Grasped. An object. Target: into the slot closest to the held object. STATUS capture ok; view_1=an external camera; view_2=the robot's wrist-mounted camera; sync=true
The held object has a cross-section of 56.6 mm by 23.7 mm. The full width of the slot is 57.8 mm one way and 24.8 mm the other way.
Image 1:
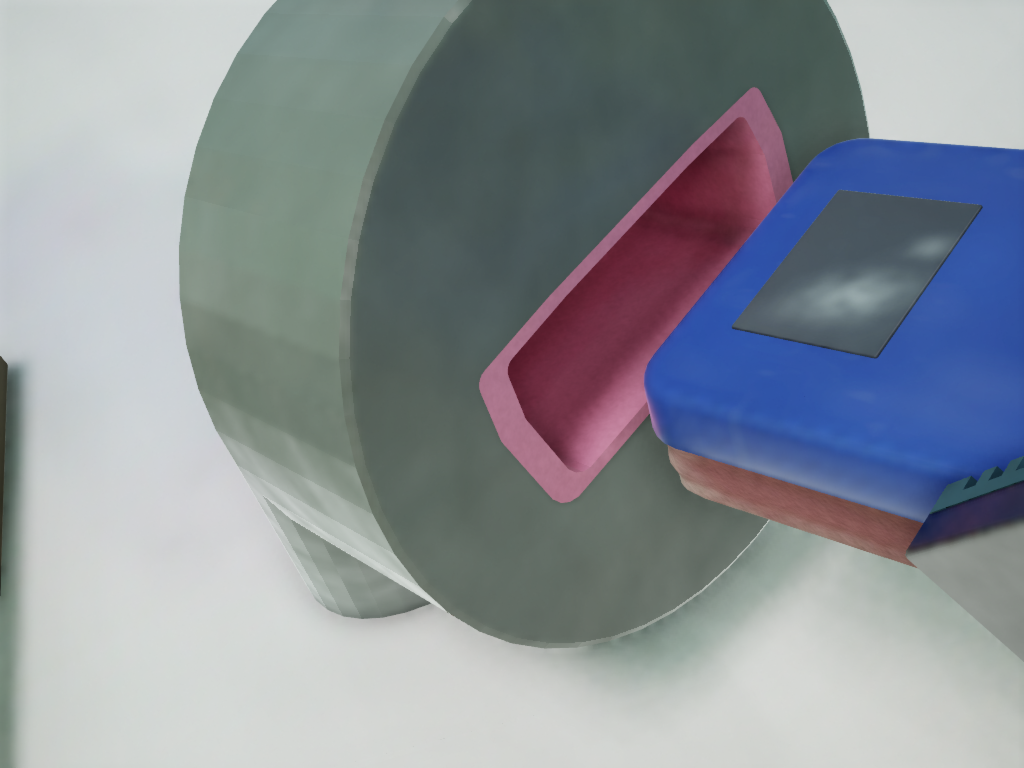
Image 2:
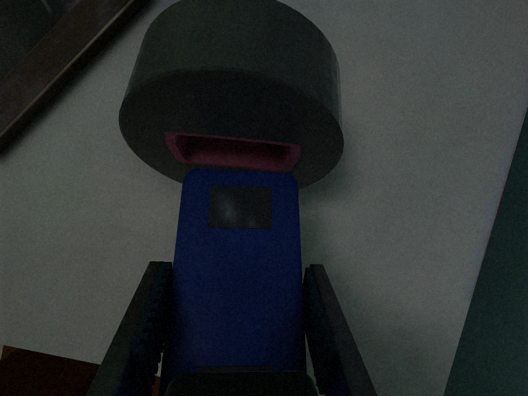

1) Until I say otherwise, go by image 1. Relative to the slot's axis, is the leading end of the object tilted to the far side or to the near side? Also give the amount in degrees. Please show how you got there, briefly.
If it were straight, the object would be seen about 53° from end-on
It's seen about 57° from end-on
Its rear end leans 57 - 53 = 4° to the far side, so its leading end points to the near side
So: 4° to the near side
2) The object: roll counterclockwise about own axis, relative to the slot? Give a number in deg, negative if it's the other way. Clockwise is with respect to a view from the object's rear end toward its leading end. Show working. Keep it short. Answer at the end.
Across its leading end, its midline runs from (650, 433) to (833, 199)
Matched to the slot, that would run from (651, 435) to (832, 196)
So it's rolled about 1° clockwise
So: -1
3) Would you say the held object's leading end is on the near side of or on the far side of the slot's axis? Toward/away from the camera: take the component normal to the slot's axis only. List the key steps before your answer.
Image 1: leading end at (747, 309), slot at (659, 294)
Image 2: leading end at (241, 177), slot at (233, 153)
Let g be the gap along the axis, d the offset away from image 1's camera, and s the offset downward in image 1
s ≈ -0.8 mm
In image 1 it looks 12.7 mm out along the axis: 0.76 g + 0.65 d = 12.7
In image 2 it looks 5.4 mm across the axis (right is positive): 0.69 d - 0.72 s = 5.4
Solving: g = 10.7 mm, d = 7.0 mm
So: far side
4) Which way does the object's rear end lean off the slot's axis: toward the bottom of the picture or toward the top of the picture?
up
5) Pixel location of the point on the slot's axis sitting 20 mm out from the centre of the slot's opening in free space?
(770, 320)
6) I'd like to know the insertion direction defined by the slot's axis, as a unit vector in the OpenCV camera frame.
[-0.65, -0.23, 0.72]
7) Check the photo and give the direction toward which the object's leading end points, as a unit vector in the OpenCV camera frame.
[-0.70, -0.20, 0.68]
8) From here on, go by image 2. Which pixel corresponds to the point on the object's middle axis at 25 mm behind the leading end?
(239, 224)
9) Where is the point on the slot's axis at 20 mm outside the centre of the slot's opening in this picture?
(229, 188)
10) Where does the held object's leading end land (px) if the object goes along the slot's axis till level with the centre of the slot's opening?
(243, 159)
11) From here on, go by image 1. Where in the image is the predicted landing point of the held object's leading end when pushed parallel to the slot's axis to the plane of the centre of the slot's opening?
(690, 295)
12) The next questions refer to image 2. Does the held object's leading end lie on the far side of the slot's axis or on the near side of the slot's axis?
far side
